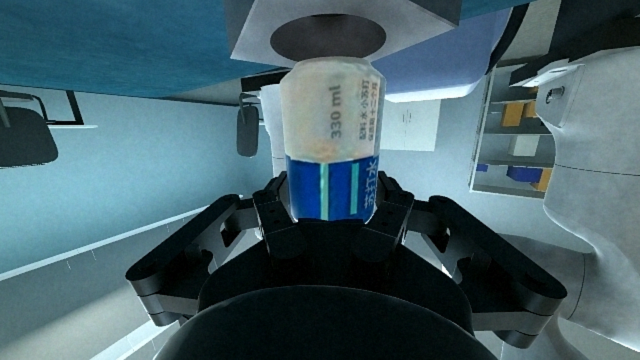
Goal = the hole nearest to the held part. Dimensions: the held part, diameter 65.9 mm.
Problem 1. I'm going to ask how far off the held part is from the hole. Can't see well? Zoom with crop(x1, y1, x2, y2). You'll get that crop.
crop(160, 0, 510, 350)
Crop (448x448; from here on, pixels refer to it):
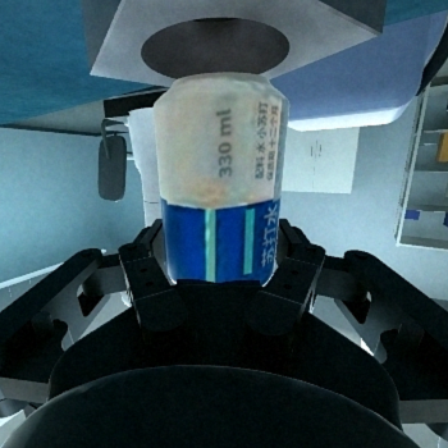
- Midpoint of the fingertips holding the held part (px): (220, 233)
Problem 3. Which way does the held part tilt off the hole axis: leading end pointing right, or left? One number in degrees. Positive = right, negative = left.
0.4
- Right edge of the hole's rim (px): (287, 55)
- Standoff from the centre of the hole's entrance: 10.3 mm
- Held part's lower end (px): (220, 84)
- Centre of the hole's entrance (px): (214, 59)
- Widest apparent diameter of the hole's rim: 149 px
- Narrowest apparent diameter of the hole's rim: 65 px
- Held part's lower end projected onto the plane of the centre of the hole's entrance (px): (220, 60)
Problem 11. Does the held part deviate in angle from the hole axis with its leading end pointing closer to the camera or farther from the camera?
Closer
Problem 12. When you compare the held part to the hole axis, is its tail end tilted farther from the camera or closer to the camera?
Farther
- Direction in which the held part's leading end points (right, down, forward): [-0.02, -0.94, -0.35]
